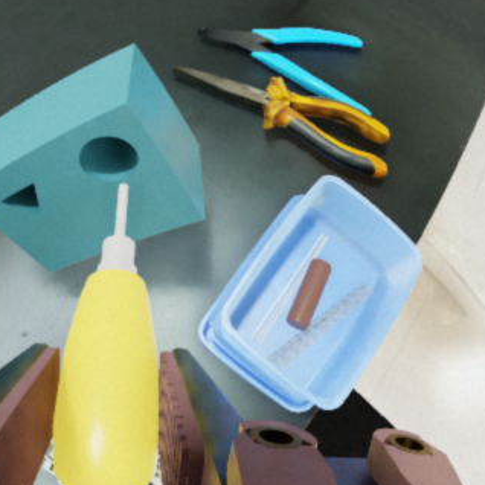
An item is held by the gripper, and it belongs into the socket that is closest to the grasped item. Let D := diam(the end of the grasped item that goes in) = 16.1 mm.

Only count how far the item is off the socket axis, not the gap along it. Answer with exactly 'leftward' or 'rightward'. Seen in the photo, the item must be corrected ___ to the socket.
leftward

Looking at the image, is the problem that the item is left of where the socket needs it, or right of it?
It's right of it.

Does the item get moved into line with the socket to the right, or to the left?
left

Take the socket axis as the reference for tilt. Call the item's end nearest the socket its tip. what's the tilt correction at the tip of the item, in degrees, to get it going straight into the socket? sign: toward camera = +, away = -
-5°

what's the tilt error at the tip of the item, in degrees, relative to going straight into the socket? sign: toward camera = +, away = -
+5°

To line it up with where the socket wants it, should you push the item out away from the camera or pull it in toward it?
Push out

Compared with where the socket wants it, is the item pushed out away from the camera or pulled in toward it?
Pulled in
